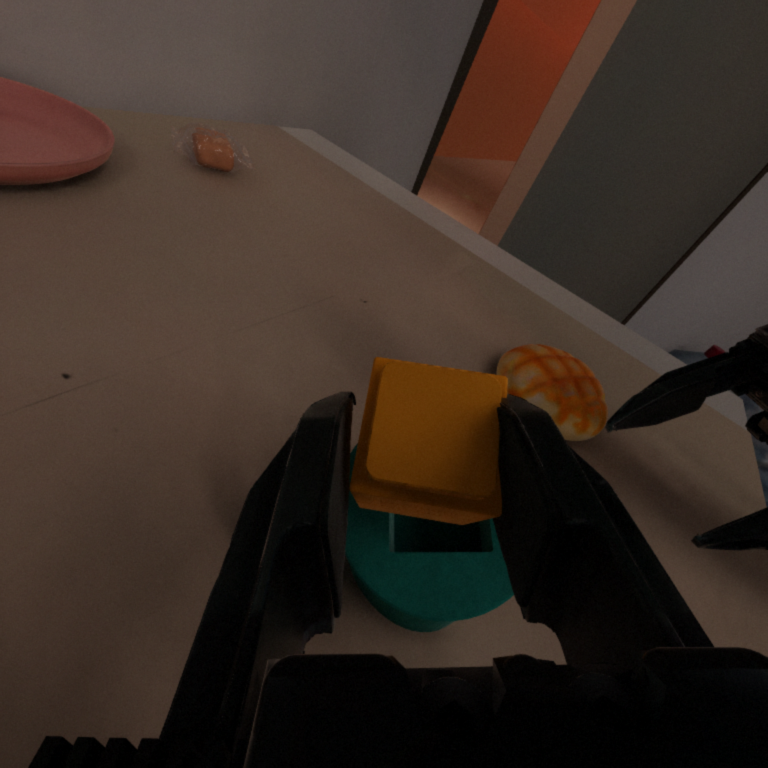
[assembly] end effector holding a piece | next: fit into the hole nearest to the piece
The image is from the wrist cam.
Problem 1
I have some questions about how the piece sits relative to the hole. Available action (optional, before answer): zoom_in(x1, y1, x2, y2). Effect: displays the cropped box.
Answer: zoom_in(310, 310, 610, 610)
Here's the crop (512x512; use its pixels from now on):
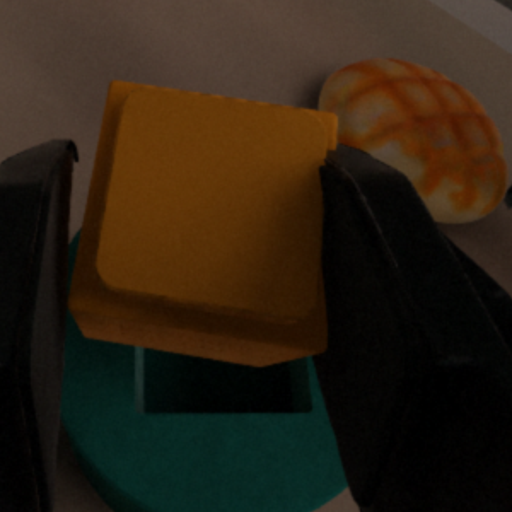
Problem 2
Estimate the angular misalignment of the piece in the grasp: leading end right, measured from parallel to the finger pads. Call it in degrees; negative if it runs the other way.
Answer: 0
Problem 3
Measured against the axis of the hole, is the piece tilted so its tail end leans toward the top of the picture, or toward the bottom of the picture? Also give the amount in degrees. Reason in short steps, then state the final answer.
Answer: Leading end at (183, 261)
30 mm back along its center line: (203, 220)
If it were straight, that would be at (180, 197)
The difference has a component of 23.5 px toward the bottom of the picture
At about 6.6 px/mm, that's 23.5 / 6.6 = 3.6 mm
Its tail end leans asin(3.6 / 30) = 7° that way, so its leading end points toward the top of the picture
=> down, 7°
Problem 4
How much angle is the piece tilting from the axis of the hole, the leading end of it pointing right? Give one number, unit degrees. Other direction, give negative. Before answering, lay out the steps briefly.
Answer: Leading end at (183, 261)
30 mm back along its center line: (203, 220)
If it were straight, that would be at (180, 197)
The difference has a component of 21.0 px right
At about 7.08 px/mm, that's 21.0 / 7.08 = 3.0 mm
Its tail end leans asin(3.0 / 30) = 6° that way, so its leading end points left
=> -6
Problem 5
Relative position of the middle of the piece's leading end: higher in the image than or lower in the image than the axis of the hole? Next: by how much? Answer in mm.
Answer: higher, 7.0 mm
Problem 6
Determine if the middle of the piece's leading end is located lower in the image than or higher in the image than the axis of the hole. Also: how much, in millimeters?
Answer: higher, 7.0 mm
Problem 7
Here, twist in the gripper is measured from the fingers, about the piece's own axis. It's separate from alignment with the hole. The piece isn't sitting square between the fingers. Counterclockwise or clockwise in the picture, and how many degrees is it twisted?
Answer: Clockwise, 9°
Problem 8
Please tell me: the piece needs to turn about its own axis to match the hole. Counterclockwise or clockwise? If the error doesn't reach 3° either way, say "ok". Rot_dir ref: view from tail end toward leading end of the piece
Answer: counterclockwise
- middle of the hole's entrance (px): (217, 323)
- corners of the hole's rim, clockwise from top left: (135, 245), (292, 241), (313, 413), (135, 413)
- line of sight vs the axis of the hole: 13°
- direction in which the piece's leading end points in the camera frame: [-0.01, 0.38, 0.93]
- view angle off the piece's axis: 12°
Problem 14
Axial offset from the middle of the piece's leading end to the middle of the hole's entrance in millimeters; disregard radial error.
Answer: Hard to tell when looking along the axis: probably 9 to 24 mm. A look from the side would settle it.
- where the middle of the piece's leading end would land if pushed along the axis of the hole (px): (185, 289)
